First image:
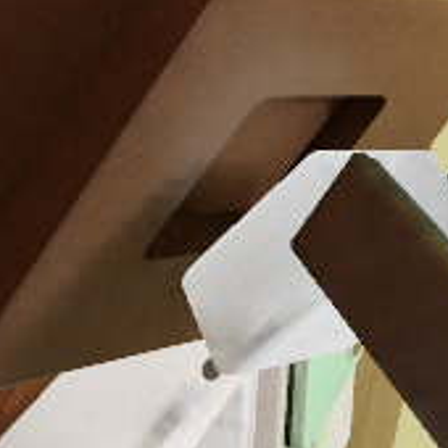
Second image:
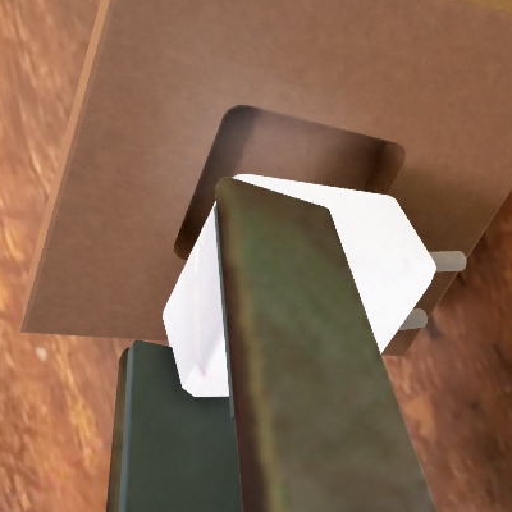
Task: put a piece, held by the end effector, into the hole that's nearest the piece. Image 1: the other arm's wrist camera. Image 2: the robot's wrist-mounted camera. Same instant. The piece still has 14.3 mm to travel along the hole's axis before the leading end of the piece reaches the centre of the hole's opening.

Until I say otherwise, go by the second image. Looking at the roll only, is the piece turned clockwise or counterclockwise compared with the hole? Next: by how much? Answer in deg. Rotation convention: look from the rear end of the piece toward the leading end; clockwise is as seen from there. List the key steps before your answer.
Across its leading end, its midline runs from (188, 250) to (357, 255)
Matched to the hole, that would run from (187, 253) to (359, 252)
So it's rolled about 3° clockwise
Answer: 3° clockwise
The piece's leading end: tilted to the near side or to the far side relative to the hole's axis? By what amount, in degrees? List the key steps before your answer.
If it were straight, the piece would be seen about 48° from end-on
It's seen about 54° from end-on
Its rear end leans 54 - 48 = 6° to the far side, so its leading end points to the near side
Answer: 6° to the near side
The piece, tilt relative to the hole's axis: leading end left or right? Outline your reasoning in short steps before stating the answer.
Leading end at (278, 253)
10 mm back along its center line: (293, 289)
If it were straight, that would be at (287, 289)
The difference has a component of 5.6 px right
At about 4.82 px/mm, that's 5.6 / 4.82 = 1.2 mm
Its rear end leans asin(1.2 / 10) = 7° that way, so its leading end points left
Answer: Left
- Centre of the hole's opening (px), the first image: (272, 173)
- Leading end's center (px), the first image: (310, 208)
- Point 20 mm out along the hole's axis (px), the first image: (320, 244)
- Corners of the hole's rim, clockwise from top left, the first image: (251, 96), (391, 95), (289, 238), (137, 262)
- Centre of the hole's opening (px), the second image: (289, 202)
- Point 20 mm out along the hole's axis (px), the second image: (307, 267)
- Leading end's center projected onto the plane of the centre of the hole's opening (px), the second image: (267, 207)
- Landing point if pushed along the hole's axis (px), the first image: (275, 158)
